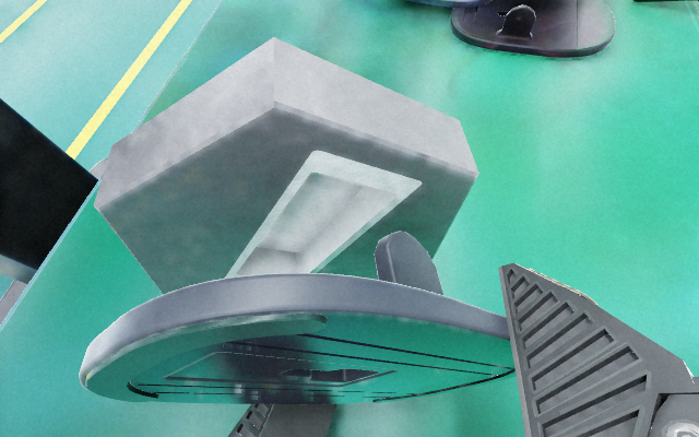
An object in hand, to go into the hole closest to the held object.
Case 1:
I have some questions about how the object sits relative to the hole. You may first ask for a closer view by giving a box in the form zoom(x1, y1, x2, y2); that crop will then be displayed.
zoom(220, 107, 550, 437)
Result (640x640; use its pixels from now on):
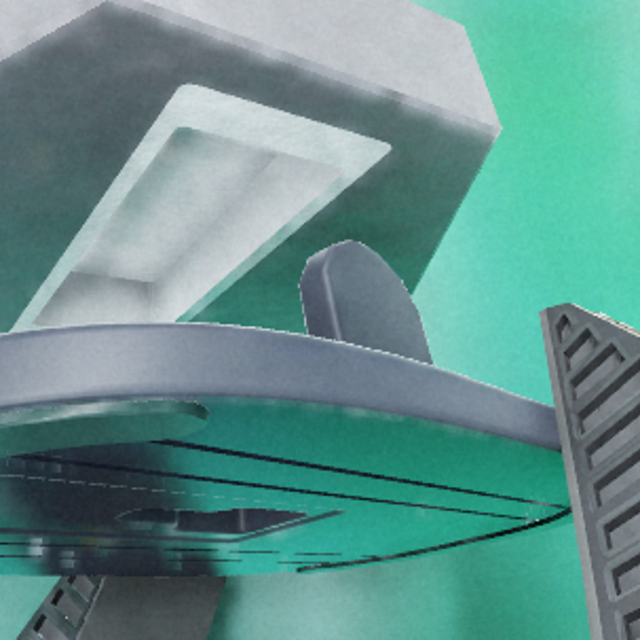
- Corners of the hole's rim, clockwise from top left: (178, 124), (347, 169), (156, 337), (30, 325)
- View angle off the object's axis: 65 deg

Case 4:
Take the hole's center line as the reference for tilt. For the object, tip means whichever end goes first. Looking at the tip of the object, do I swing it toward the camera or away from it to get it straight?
Toward
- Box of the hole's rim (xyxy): [30, 124, 347, 337]
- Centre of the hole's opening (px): (164, 259)

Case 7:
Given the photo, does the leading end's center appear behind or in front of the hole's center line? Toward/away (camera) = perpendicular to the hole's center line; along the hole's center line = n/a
In front

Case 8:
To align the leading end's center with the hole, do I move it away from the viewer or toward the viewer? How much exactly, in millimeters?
Away, 3 mm
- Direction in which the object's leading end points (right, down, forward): [-0.11, -0.82, 0.56]
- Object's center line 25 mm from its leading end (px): (219, 492)
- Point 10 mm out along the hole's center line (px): (166, 313)
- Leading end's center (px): (206, 327)

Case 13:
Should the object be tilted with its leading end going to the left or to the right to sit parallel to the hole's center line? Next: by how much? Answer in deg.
0 deg

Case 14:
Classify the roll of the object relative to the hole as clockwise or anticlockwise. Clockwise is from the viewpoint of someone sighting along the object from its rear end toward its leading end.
Clockwise
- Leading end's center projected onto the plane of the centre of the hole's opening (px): (200, 248)
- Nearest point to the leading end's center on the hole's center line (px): (168, 337)
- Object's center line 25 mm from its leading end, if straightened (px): (220, 494)
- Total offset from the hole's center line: 7 mm
